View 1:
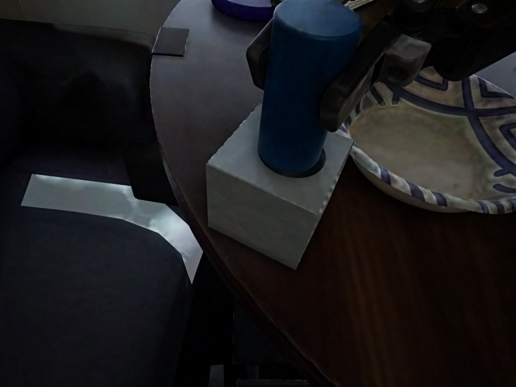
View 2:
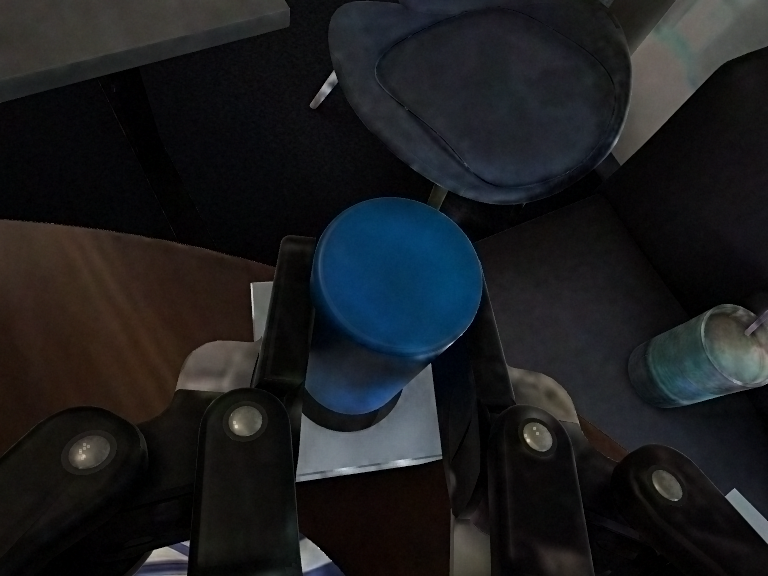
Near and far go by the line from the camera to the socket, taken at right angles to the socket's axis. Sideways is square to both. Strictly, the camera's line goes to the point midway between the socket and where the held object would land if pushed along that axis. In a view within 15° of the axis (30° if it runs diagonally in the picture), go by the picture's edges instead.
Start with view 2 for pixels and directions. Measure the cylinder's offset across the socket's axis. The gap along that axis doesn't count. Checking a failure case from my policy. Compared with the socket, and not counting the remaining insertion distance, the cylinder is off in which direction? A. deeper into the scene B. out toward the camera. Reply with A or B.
A
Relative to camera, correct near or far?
Near
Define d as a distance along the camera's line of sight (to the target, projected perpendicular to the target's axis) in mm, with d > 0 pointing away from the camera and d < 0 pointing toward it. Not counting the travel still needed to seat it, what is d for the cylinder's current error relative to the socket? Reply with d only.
2.5
